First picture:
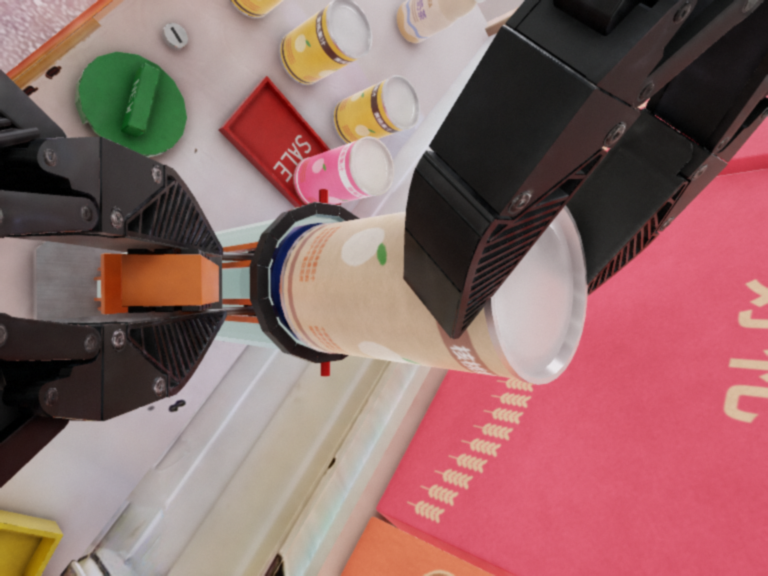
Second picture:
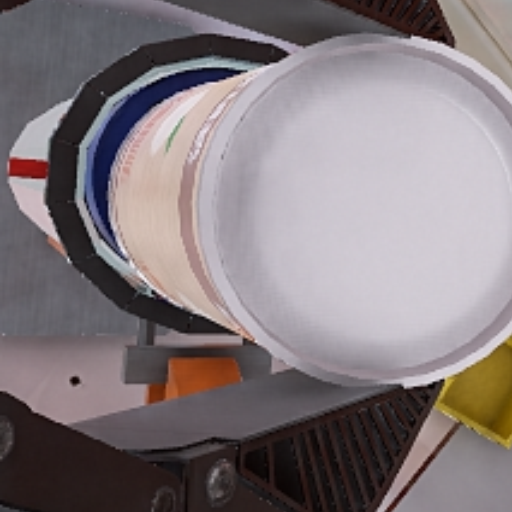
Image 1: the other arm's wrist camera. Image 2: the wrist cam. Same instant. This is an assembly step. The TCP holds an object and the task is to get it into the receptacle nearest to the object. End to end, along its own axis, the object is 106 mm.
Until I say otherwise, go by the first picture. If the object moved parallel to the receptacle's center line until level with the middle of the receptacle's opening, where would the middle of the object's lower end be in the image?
[323, 288]
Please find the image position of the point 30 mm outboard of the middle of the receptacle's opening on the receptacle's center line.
[369, 281]
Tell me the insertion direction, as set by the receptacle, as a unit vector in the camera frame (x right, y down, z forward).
[-0.68, 0.01, 0.73]
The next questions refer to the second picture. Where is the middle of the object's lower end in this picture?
[250, 201]
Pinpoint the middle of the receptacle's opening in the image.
[230, 187]
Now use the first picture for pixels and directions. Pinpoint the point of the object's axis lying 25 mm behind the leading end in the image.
[371, 287]
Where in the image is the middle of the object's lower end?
[335, 288]
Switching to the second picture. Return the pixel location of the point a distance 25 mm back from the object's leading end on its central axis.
[276, 203]
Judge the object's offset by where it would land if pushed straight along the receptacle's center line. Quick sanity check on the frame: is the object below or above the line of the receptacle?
Below
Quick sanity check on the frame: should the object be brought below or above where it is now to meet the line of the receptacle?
Above
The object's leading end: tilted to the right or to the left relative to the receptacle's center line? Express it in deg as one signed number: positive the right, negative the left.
-1
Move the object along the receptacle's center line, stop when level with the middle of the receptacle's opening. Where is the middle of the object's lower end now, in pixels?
[241, 200]
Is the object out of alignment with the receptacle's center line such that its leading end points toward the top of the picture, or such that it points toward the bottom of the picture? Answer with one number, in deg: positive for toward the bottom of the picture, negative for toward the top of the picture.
1
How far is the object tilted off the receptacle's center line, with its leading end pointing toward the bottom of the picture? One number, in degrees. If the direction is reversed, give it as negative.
1
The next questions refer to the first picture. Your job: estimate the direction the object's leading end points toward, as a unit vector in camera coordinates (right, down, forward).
[-0.70, 0.01, 0.72]
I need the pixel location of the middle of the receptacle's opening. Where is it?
[328, 282]
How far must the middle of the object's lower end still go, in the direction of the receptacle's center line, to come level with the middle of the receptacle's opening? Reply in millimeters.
9.7 mm
